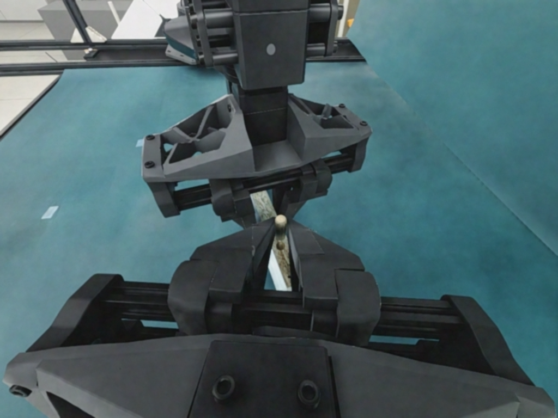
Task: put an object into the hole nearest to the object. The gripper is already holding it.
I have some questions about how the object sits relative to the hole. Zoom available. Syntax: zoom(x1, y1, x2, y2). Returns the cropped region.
zoom(210, 190, 310, 290)
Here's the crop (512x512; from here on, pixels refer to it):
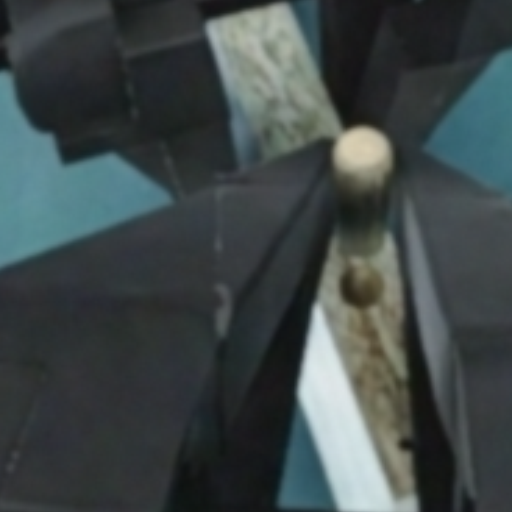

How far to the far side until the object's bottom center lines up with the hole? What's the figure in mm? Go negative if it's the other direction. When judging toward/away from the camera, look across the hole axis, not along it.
2.3

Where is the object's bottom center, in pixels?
[360, 243]

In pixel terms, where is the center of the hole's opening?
[362, 285]

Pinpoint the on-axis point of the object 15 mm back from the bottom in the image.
[362, 186]

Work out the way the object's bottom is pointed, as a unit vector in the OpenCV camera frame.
[-0.01, 0.63, 0.78]

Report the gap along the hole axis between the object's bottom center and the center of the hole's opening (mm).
16.9

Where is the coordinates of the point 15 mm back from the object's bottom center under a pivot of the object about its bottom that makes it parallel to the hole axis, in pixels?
[364, 186]

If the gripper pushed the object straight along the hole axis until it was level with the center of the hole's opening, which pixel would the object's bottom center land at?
[356, 298]

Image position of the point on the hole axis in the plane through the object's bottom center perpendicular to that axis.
[366, 230]
